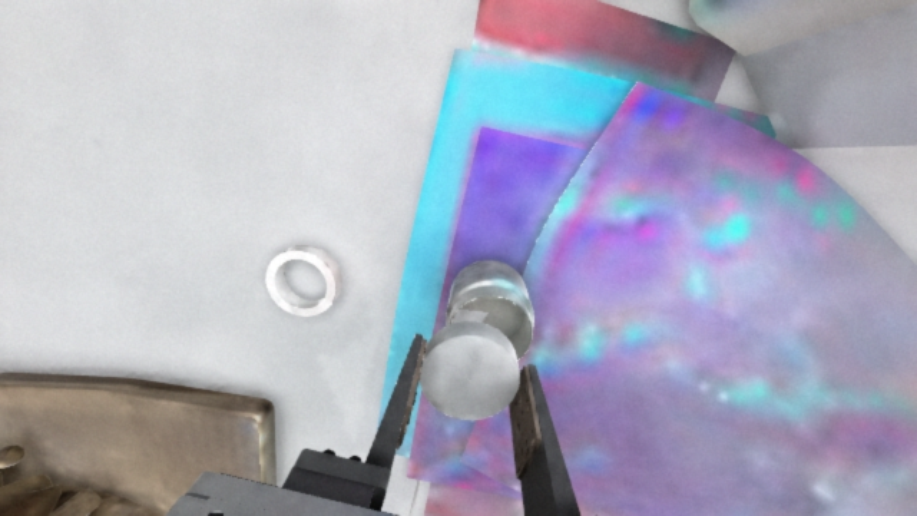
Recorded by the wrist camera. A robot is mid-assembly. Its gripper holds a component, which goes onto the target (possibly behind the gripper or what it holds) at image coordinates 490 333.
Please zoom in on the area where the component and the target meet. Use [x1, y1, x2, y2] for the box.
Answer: [350, 250, 590, 490]
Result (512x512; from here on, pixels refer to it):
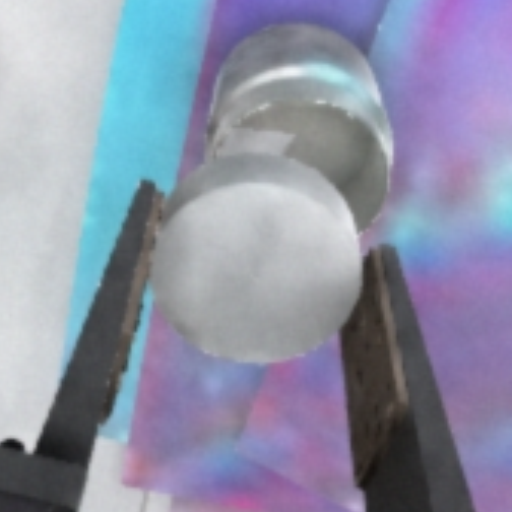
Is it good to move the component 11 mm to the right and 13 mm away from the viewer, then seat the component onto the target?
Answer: Not yet. That move goes the wrong way. Move the component 11 mm to the right and 13 mm toward the viewer. Then push it straight on.
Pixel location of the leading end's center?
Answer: (255, 239)
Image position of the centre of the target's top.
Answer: (299, 179)
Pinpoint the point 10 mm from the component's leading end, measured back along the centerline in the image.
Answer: (254, 264)
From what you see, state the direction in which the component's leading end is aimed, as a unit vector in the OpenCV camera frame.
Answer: [0.03, -0.32, 0.95]
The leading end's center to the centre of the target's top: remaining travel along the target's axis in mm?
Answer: 6 mm
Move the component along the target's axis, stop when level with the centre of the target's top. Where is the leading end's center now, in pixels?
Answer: (255, 225)
